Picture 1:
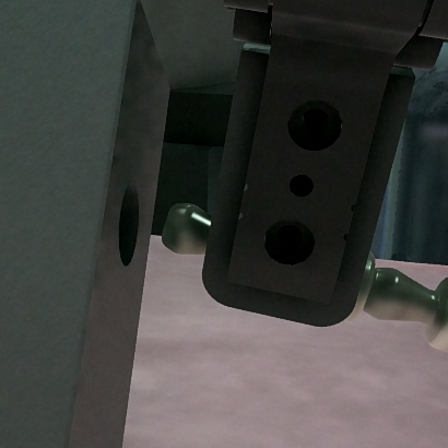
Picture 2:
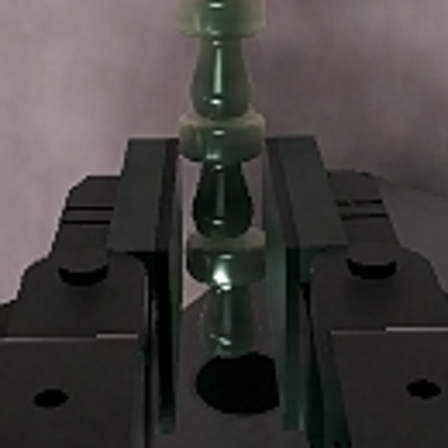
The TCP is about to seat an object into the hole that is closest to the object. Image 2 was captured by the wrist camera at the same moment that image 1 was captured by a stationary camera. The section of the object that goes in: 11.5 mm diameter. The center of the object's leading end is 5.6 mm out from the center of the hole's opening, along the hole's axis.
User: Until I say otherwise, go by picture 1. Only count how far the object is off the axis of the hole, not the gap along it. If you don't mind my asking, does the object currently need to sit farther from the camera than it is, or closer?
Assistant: closer
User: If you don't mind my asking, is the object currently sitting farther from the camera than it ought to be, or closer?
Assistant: farther
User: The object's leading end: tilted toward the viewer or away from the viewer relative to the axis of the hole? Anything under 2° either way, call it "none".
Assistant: Toward
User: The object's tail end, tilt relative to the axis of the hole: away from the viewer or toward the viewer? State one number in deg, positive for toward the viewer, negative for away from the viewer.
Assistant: -6
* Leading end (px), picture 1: (166, 223)
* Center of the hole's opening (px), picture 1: (129, 224)
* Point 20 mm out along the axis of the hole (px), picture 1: (255, 233)
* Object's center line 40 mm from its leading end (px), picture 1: (417, 299)
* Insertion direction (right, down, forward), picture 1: [-0.96, -0.07, 0.26]
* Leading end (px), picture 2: (229, 349)
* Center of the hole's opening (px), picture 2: (243, 382)
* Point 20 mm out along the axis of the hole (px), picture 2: (244, 261)
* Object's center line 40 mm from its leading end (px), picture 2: (225, 59)
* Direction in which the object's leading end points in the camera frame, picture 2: [0.01, 0.97, 0.22]
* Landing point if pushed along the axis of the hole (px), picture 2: (229, 382)
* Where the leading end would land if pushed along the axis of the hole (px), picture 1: (132, 220)
